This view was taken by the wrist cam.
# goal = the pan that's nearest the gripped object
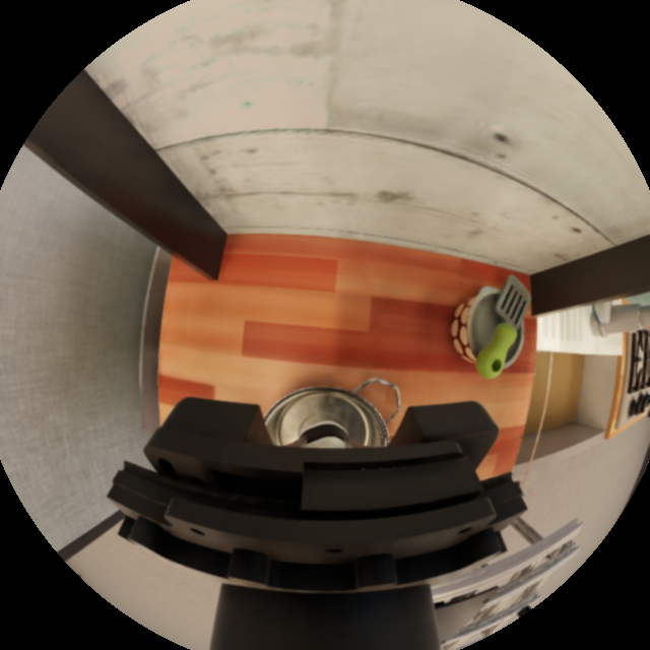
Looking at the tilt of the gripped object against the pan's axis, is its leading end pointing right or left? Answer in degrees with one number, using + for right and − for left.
-1
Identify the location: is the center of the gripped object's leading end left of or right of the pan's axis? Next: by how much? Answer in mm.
0.7 mm right
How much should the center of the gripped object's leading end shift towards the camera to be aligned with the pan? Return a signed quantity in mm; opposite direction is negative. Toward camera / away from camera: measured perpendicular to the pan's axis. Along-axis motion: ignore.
-8.8
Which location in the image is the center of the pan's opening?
(323, 450)
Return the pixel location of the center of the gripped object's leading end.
(324, 441)
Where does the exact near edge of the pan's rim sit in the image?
(323, 387)
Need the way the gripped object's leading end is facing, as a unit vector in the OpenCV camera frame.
[-0.02, 0.01, 1.00]
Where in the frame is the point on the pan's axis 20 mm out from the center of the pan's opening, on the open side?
(322, 463)
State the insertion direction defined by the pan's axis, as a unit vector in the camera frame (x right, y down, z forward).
[0.00, 0.05, 1.00]
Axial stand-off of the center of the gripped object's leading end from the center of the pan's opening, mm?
3.0 mm
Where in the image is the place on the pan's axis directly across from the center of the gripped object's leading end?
(323, 452)
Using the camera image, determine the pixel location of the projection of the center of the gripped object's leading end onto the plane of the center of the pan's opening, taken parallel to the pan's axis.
(324, 440)
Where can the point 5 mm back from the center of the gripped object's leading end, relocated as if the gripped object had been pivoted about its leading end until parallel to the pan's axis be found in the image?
(324, 444)
